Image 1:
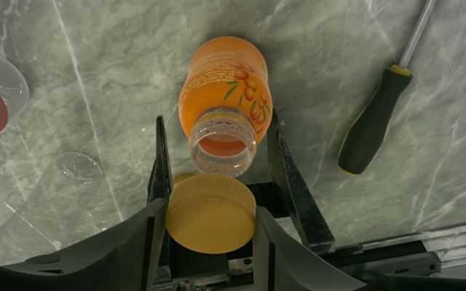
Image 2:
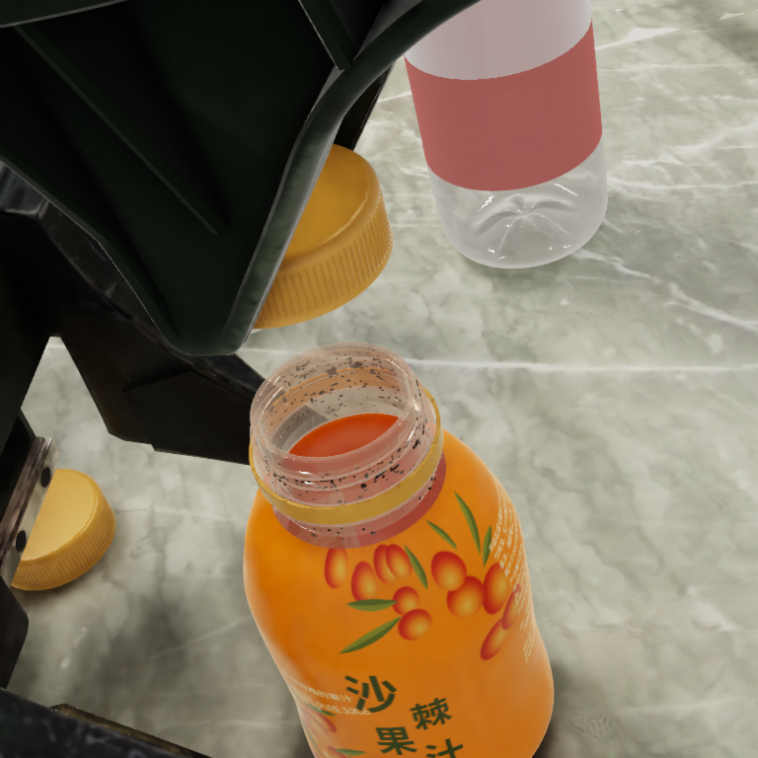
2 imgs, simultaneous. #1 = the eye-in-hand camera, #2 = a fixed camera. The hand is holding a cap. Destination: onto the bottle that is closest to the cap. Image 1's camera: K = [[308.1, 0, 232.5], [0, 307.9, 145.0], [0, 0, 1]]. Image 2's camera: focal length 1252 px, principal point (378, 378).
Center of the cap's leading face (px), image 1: (212, 205)
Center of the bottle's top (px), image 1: (221, 157)
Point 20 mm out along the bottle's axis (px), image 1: (219, 182)
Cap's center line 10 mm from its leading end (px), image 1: (210, 222)
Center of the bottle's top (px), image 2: (332, 399)
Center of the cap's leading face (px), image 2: (285, 256)
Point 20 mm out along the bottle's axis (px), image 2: (308, 324)
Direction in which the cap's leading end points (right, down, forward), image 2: [0.19, 0.72, 0.66]
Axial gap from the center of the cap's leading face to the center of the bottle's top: 3.45 cm
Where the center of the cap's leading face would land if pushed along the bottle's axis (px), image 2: (328, 390)
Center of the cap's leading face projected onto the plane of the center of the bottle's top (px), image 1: (217, 159)
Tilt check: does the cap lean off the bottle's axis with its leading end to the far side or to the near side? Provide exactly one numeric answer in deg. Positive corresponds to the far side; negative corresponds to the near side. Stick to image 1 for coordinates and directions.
1
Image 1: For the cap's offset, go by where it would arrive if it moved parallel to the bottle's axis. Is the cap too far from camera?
Yes
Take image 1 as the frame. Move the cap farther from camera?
No
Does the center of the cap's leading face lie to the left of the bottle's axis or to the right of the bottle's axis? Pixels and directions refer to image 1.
Left
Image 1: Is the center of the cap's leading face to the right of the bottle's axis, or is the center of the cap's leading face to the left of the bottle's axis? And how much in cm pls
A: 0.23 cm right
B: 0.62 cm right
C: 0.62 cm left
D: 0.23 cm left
D
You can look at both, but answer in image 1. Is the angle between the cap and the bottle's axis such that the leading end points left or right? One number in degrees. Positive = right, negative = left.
1
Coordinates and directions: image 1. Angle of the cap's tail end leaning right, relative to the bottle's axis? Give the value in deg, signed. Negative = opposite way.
-1
